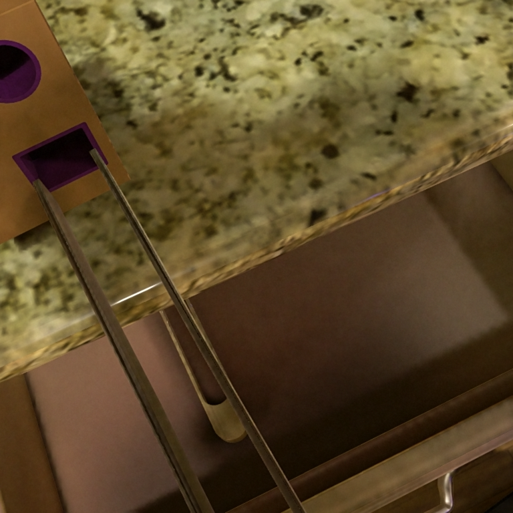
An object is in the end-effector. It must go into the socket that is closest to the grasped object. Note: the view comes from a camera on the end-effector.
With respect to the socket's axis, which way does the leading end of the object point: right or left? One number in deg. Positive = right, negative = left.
-4

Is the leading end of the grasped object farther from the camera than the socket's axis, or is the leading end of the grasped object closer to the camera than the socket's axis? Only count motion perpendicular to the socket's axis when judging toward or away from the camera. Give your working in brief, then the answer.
Leading end at (72, 177), socket at (62, 160)
Gap along the axis ≈ 24.4 mm
Pushed straight in, it lands at (57, 140)
Its miss has a component of 20.7 px closer to the camera
Scale that way ≈ 2.17 px/mm
Offset = 20.7 / 2.17 = 9.5 mm
Answer: closer

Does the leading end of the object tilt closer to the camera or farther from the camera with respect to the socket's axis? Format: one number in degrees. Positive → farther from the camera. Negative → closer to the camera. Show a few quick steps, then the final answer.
Leading end at (72, 177)
50 mm back along its center line: (127, 279)
If it were straight, that would be at (112, 271)
The difference has a component of 13.7 px farther from the camera
At about 2.13 px/mm, that's 13.7 / 2.13 = 6.4 mm
Its tail end leans asin(6.4 / 50) = 7° that way, so its leading end points closer to the camera
Answer: -7
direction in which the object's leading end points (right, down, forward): [-0.50, -0.72, 0.48]
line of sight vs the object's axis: 46 degrees
